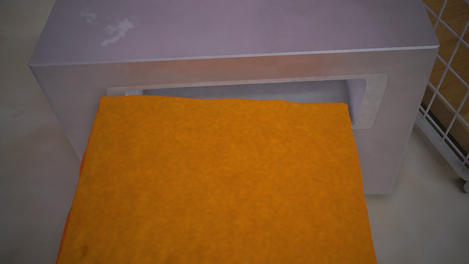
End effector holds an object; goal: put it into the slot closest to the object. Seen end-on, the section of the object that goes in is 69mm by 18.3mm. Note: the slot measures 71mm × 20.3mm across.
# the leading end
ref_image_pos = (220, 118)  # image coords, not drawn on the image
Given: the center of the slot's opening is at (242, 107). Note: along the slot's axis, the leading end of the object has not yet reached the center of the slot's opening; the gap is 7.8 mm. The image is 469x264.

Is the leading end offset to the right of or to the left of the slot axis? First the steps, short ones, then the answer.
Leading end at (220, 118), slot at (242, 107)
Gap along the axis ≈ 7.8 mm
Pushed straight in, it lands at (221, 98)
Its miss has a component of 21.9 px to the left
Scale that way ≈ 3.36 px/mm
Offset = 21.9 / 3.36 = 6.5 mm
Final answer: left
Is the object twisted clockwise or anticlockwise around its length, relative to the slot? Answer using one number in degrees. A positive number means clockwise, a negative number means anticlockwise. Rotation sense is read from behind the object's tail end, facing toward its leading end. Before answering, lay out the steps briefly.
Across its leading end, its midline runs from (100, 113) to (339, 123)
Matched to the slot, that would run from (103, 122) to (341, 114)
So it's rolled about 7° clockwise
Final answer: 7
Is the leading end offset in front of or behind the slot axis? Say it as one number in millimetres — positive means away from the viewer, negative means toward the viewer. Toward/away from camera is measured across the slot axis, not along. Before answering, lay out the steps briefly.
Leading end at (220, 118), slot at (242, 107)
Gap along the axis ≈ 7.8 mm
Pushed straight in, it lands at (221, 98)
Its miss has a component of 9.1 px toward the viewer
Scale that way ≈ 2.31 px/mm
Offset = 9.1 / 2.31 = 3.9 mm
Final answer: -3.9
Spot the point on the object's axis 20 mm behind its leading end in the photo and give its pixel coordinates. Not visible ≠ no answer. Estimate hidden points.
(217, 176)
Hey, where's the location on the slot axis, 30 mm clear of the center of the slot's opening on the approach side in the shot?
(242, 193)
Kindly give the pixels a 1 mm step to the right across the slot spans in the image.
3.3
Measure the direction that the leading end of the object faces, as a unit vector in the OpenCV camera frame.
[0.02, -0.77, 0.64]
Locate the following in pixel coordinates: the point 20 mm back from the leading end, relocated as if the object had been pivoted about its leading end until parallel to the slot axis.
(217, 176)
